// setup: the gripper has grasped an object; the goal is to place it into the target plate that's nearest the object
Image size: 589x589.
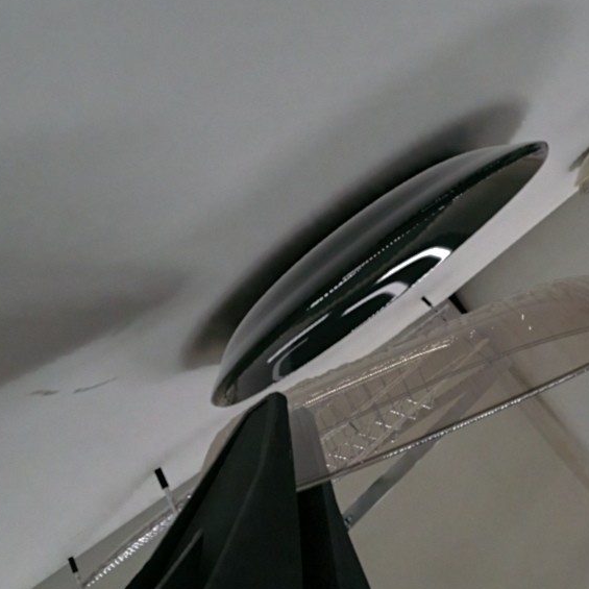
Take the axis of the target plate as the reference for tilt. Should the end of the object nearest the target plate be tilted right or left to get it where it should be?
left

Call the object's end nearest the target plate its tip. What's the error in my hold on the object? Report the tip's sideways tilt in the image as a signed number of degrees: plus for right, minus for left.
15°

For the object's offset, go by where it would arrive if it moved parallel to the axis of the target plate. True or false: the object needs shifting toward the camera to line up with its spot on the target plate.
False

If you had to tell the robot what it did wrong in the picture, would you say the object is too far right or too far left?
I'd say it's too far left.

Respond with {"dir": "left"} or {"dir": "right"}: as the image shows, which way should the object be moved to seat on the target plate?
{"dir": "right"}

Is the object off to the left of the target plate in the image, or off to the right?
It's off to the left.
